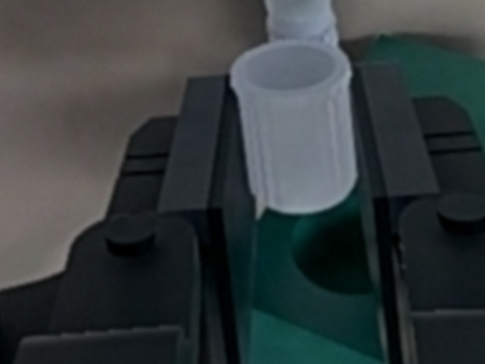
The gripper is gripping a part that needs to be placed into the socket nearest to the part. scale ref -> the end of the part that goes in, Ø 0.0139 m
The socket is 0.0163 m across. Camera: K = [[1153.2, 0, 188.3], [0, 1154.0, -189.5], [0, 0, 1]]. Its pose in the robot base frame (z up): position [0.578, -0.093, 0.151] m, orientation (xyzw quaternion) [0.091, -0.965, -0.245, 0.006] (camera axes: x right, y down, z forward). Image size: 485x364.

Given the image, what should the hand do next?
Swing the part's rear end 13.1 deg toward the viewer, pivoting on its leading end. Move the part 5.5 mm to the right. Then slide it straight in.

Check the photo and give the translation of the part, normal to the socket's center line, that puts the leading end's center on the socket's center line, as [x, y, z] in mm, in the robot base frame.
[-5.2, -1.7, -0.1]

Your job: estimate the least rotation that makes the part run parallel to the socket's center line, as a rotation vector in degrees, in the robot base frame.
[-12, -4, 0]

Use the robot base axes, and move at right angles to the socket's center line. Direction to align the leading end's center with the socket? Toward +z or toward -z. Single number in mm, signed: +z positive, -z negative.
-0.1

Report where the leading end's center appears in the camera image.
(303,186)

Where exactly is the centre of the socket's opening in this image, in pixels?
(352,242)

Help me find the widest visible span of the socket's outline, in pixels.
125

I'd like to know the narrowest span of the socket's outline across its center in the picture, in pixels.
100

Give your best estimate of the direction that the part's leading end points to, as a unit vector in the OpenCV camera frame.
[0.12, 0.96, 0.25]

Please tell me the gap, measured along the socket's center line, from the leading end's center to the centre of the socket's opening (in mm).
11.0

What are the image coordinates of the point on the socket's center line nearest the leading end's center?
(345,182)

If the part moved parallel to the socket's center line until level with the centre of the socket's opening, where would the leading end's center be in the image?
(311,246)

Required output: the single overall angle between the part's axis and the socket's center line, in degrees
13.1
